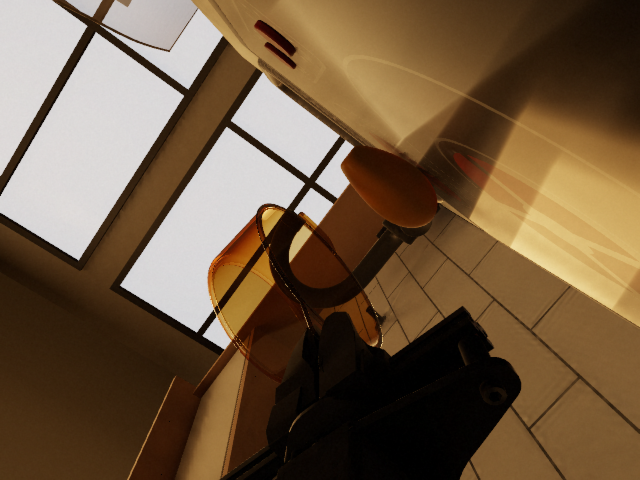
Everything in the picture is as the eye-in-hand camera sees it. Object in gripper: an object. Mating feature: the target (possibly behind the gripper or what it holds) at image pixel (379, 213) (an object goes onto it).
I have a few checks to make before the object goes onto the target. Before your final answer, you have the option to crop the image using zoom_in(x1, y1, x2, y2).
zoom_in(180, 110, 480, 410)
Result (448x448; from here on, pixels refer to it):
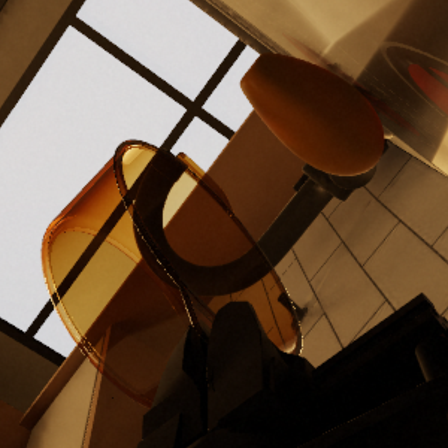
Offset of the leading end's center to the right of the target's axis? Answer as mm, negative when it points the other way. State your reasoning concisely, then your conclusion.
Leading end at (215, 243), target at (297, 154)
Gap along the axis ≈ 37.3 mm
Pushed straight on, it lands at (288, 148)
Its miss has a component of 10.9 px left
Scale that way ≈ 3.33 px/mm
Offset = 10.9 / 3.33 = 3.3 mm
Answer: -3.3
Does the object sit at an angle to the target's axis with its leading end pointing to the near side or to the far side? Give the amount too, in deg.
near side, 4°
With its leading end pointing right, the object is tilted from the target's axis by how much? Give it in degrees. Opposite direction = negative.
13
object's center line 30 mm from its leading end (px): (146, 299)
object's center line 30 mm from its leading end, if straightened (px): (159, 316)
